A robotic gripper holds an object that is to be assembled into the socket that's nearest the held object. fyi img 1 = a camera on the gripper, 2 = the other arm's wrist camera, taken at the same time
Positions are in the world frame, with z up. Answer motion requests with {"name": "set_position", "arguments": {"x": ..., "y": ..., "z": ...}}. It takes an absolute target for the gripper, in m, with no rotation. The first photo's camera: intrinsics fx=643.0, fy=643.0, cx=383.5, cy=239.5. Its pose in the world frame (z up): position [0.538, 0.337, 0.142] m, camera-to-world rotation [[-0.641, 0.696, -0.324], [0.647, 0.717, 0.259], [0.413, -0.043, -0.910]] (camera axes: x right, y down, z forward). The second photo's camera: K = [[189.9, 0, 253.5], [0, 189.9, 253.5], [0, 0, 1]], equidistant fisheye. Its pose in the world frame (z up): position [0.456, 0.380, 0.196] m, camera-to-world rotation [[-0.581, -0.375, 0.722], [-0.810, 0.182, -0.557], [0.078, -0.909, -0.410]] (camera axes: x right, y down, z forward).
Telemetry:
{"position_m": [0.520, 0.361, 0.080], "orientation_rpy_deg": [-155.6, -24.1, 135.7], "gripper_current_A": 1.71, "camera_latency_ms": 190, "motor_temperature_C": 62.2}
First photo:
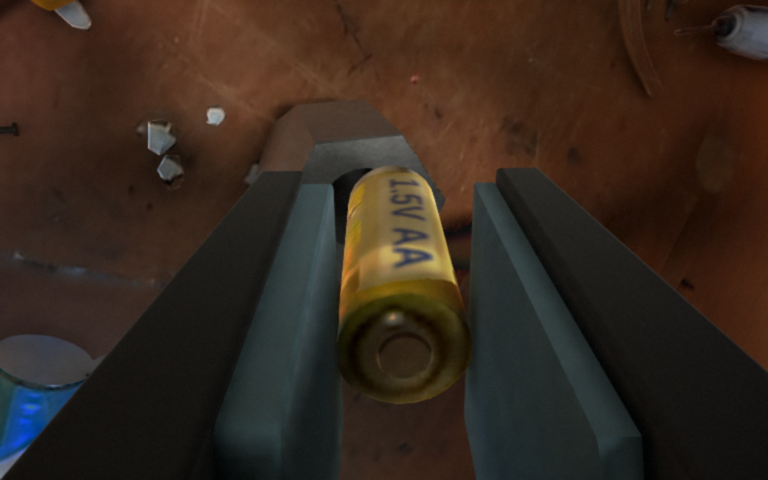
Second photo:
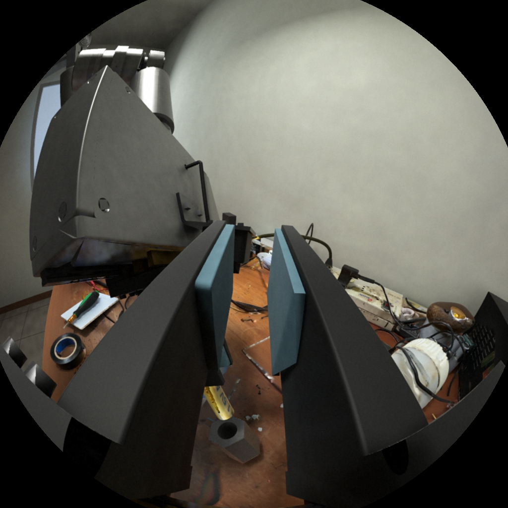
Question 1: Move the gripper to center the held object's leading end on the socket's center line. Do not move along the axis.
{"name": "set_position", "arguments": {"x": 0.525, "y": 0.369, "z": 0.076}}
